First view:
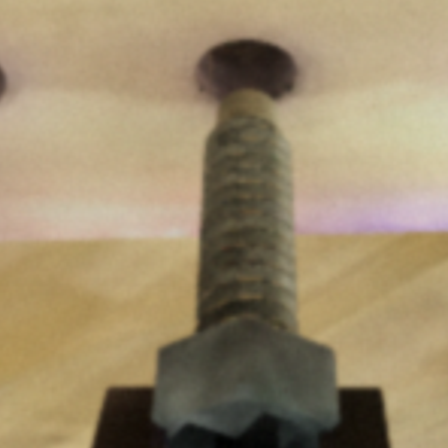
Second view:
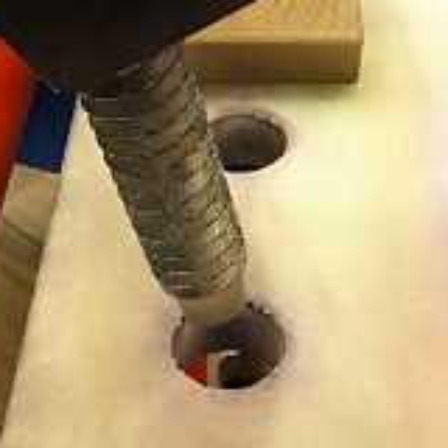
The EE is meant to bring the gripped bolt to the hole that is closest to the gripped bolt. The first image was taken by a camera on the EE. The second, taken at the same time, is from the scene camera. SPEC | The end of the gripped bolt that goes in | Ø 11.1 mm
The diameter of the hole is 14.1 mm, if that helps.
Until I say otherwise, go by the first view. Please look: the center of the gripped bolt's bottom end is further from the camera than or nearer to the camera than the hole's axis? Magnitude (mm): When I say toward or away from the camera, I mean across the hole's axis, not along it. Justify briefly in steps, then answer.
The first view: leading end at (248, 110), hole at (245, 74)
The second view: leading end at (214, 302), hole at (228, 342)
Let g be the gap along the axis, d the offset away from the first view's camera, and s the offset to the right in the first view
s ≈ 0.2 mm
In the first view it looks 4.8 mm out along the axis: 0.78 g + 0.63 d = 4.8
In the second view it looks -1.5 mm across the axis (right is positive): 1.0 d + 0.04 s = -1.5
Solving: g = 7.4 mm, d = -1.5 mm
Answer: Nearer, 1.5 mm
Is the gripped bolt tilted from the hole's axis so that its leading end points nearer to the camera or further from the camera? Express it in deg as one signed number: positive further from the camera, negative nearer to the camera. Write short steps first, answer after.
If it were straight, the gripped bolt would be seen about 53° from end-on
It's seen about 41° from end-on
Its tail end leans 53 - 41 = 12° nearer to the camera, so its leading end points further from the camera
Answer: +12
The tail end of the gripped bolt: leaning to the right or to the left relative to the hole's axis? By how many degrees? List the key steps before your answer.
Leading end at (248, 110)
30 mm back along its center line: (246, 288)
If it were straight, that would be at (255, 318)
The difference has a component of 7.7 px to the left
At about 8.71 px/mm, that's 7.7 / 8.71 = 0.9 mm
Its tail end leans asin(0.9 / 30) = 2° that way, so its leading end points to the right
Answer: Left, 2 degrees
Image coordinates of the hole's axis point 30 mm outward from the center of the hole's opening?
(251, 267)
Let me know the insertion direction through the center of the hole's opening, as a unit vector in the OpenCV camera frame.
[-0.02, -0.73, 0.69]
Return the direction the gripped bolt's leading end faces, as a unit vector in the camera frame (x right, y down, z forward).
[0.02, -0.58, 0.82]
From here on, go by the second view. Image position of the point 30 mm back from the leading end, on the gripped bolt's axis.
(146, 113)
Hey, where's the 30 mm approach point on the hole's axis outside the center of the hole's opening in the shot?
(223, 161)
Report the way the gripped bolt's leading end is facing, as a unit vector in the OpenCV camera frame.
[0.25, 0.64, 0.73]
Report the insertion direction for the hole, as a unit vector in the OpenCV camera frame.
[0.05, 0.67, 0.74]
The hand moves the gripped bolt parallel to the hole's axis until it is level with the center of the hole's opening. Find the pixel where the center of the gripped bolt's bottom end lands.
(216, 341)
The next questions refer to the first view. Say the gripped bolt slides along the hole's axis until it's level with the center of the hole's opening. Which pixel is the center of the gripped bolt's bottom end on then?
(246, 67)
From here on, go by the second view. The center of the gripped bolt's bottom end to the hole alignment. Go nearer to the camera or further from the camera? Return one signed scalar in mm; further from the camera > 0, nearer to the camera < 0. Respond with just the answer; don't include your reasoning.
-0.3
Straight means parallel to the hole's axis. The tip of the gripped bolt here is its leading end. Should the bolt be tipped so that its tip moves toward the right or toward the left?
Its tip should move toward the left.
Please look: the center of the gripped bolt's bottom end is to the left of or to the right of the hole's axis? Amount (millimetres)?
Left, 1.5 mm
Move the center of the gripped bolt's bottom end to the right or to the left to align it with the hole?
Right
